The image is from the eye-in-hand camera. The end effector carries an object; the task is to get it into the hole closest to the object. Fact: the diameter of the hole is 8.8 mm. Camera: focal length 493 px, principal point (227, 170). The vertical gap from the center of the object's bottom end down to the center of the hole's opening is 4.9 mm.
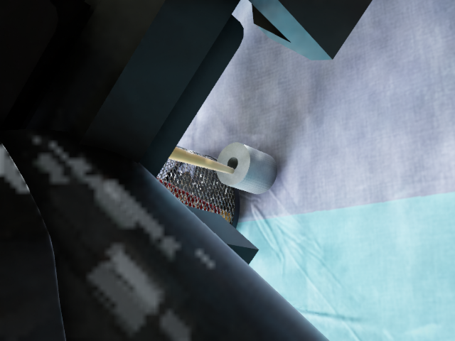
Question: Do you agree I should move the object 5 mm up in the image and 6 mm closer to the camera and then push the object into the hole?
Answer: Not yet. That move goes the wrong way. Swing the object's rear end 15.7 degrees farther from the camera, pivoting on its leading end. Shift the object 5 mm up in the image and 6 mm farther from the camera. Then guide it straight in.
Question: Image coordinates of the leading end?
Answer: (232, 171)
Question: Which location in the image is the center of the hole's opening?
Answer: (232, 163)
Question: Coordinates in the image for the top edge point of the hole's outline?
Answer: (234, 157)
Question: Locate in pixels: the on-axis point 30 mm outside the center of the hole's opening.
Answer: (201, 152)
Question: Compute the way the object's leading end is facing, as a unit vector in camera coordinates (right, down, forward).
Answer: [0.43, 0.13, 0.89]
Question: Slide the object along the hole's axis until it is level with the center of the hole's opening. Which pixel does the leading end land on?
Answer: (237, 172)
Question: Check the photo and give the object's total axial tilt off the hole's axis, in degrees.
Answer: 15.7 degrees
